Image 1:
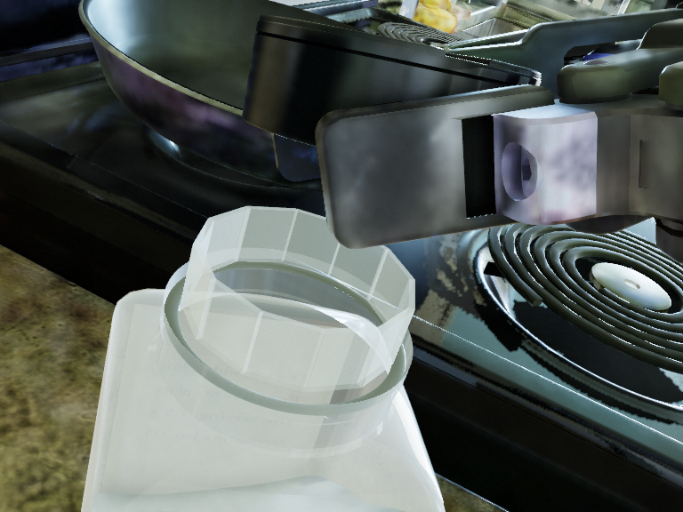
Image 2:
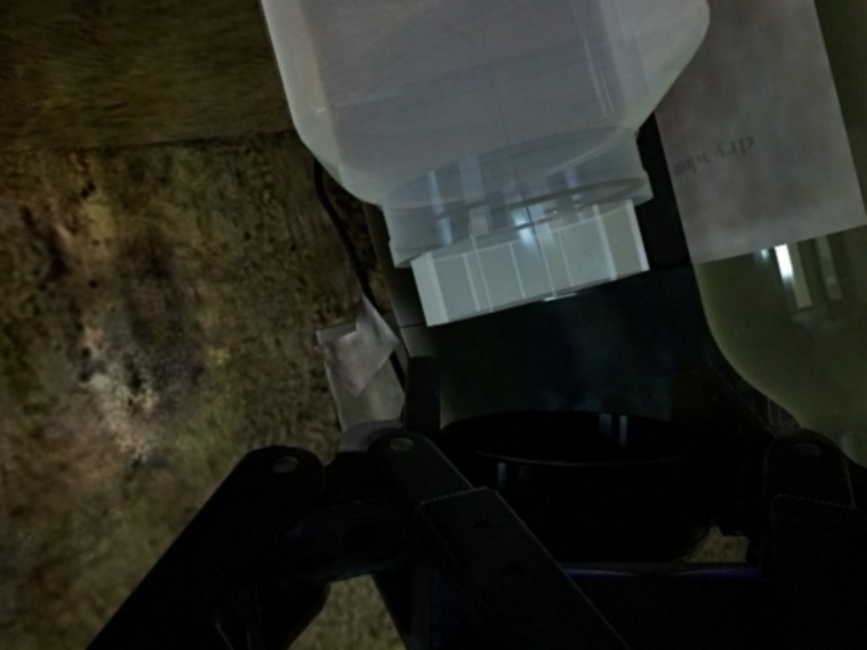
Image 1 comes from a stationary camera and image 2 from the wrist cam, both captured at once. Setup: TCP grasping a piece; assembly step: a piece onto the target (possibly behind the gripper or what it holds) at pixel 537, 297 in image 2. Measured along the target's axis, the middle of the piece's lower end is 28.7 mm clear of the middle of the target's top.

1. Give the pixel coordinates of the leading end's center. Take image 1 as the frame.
(379, 143)
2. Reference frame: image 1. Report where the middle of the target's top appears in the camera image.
(308, 262)
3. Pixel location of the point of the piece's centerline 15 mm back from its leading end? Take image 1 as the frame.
(395, 67)
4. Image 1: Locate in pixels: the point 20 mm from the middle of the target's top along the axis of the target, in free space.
(334, 179)
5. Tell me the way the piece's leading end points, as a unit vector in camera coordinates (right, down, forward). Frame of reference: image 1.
[-0.20, 0.95, 0.26]
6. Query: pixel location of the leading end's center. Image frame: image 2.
(569, 433)
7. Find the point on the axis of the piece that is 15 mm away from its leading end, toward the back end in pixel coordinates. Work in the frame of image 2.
(569, 504)
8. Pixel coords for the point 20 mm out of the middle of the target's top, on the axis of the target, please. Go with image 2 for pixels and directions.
(560, 386)
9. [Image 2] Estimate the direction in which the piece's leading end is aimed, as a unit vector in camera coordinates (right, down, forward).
[-0.01, -1.00, -0.06]
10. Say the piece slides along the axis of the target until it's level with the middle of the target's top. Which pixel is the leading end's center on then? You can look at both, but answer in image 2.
(534, 299)
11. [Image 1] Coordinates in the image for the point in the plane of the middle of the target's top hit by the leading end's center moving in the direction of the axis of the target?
(339, 263)
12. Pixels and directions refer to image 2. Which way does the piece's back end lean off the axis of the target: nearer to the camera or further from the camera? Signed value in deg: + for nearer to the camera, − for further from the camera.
0
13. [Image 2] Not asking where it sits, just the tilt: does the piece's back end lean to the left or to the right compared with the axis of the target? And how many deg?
left, 14°
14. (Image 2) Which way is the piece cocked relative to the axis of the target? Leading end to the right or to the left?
right
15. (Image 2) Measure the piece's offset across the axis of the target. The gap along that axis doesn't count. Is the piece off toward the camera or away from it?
toward
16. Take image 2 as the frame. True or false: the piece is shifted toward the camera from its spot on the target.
True
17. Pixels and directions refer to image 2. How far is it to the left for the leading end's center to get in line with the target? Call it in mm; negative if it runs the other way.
-0.6
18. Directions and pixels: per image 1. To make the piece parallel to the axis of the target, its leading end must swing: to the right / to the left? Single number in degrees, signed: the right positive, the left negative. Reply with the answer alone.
-6
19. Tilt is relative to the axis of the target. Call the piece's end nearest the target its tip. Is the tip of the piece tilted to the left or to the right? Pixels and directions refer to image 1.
The tip is tilted to the right.
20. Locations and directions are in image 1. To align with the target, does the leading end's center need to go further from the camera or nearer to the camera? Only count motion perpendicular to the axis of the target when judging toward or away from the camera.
nearer
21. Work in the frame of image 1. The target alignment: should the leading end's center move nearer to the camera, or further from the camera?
nearer
